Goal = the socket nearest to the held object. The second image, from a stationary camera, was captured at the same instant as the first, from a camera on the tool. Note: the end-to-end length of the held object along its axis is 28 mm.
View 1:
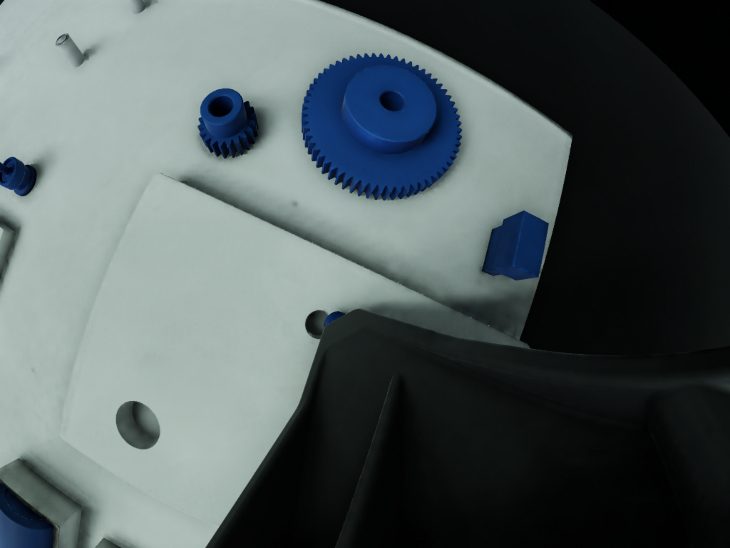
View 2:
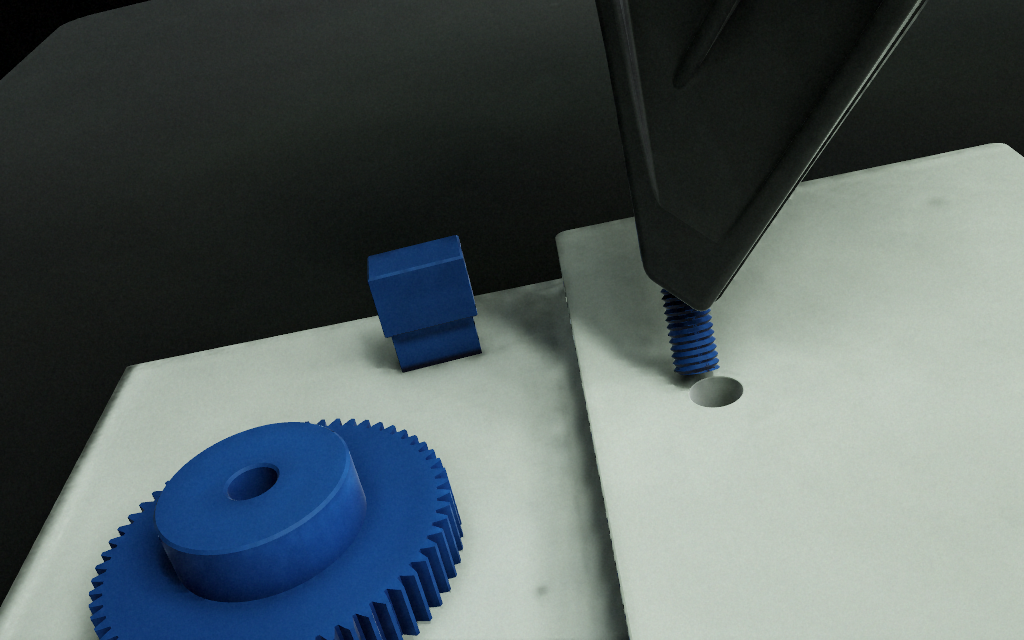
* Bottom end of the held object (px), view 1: [335, 323]
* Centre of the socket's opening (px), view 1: [319, 324]
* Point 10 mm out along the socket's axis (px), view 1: [321, 326]
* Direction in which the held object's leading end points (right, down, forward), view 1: [-0.52, -0.11, 0.85]
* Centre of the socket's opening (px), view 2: [715, 391]
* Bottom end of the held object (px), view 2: [697, 370]
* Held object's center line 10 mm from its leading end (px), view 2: [687, 314]
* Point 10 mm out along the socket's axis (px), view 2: [709, 342]
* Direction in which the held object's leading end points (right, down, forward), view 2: [0.18, 0.98, 0.09]
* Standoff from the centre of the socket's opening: 2.3 mm
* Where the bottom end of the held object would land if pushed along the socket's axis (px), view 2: [698, 380]
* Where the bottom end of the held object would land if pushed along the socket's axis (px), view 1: [334, 323]
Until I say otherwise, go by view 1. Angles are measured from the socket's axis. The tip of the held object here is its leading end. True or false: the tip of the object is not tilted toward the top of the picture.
False
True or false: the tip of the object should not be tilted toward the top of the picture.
True
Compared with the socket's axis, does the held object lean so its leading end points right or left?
Left
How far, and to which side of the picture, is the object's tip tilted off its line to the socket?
22° to the left
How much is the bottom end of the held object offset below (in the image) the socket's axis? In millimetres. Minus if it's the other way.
-0.4
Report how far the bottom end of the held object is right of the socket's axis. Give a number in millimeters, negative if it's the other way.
4.5
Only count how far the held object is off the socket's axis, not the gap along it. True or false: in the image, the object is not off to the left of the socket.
True
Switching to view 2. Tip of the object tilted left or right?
Right
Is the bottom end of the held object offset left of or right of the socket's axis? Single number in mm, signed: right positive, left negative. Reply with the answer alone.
-2.7
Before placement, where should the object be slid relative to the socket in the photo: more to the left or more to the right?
It should be slid more to the right.
